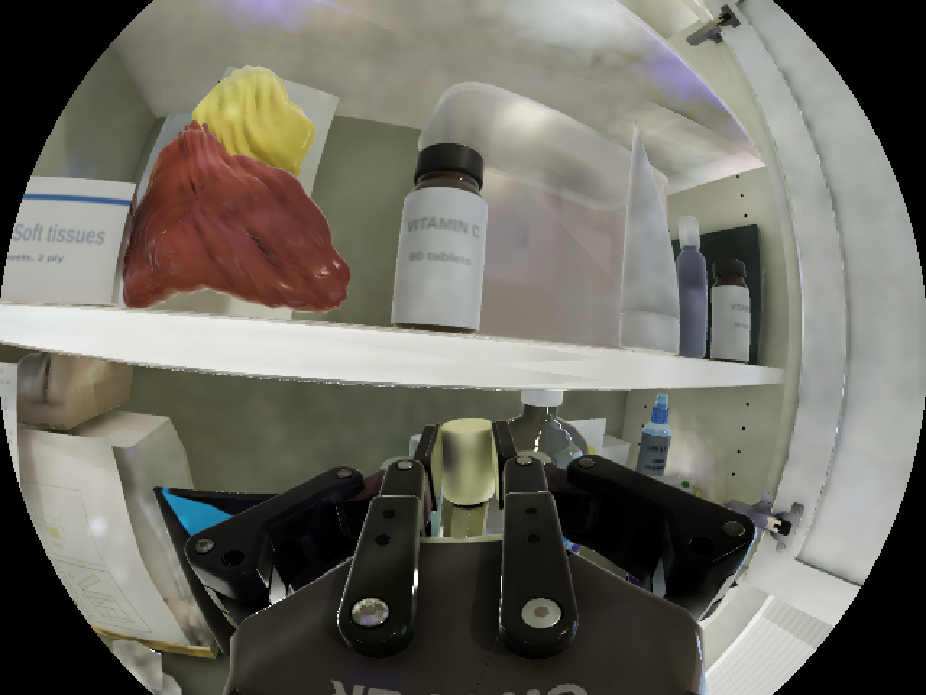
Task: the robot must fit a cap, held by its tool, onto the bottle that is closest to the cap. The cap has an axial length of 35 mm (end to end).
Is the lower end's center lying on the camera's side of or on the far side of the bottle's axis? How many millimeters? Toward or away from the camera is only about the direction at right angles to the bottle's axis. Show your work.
Lower end at (468, 493), bottle at (467, 499)
Gap along the axis ≈ 2.8 mm
Pushed straight on, it lands at (468, 498)
Its miss has a component of 1.9 px away from the camera
Scale that way ≈ 0.94 px/mm
Offset = 1.9 / 0.94 = 2.0 mm
Answer: 2.0 mm to the far side
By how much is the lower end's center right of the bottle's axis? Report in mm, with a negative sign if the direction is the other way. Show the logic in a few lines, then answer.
Lower end at (468, 493), bottle at (467, 499)
Gap along the axis ≈ 2.8 mm
Pushed straight on, it lands at (468, 498)
Its miss has a component of 0.7 px right
Scale that way ≈ 2.1 px/mm
Offset = 0.7 / 2.1 = 0.3 mm
Answer: 0.3
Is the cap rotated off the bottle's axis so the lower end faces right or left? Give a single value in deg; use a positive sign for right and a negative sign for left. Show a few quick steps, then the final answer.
Lower end at (468, 493)
30 mm back along its center line: (466, 434)
If it were straight, that would be at (474, 434)
The difference has a component of 8.1 px left
At about 2.21 px/mm, that's 8.1 / 2.21 = 3.7 mm
Its tail end leans asin(3.7 / 30) = 7° that way, so its lower end points right
Answer: 7
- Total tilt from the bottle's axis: 7°
